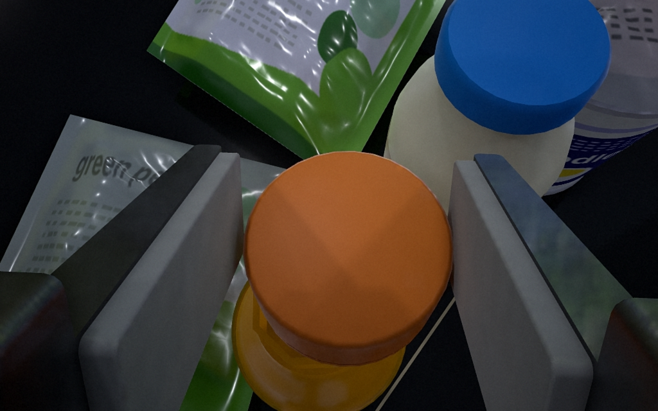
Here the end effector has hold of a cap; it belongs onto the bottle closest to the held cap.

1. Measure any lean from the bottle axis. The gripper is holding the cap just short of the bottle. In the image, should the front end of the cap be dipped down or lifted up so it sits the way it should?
up
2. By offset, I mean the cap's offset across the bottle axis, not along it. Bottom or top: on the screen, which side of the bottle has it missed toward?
top
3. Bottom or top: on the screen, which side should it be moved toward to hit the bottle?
bottom
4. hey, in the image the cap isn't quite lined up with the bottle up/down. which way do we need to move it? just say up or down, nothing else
down
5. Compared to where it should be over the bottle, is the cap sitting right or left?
right
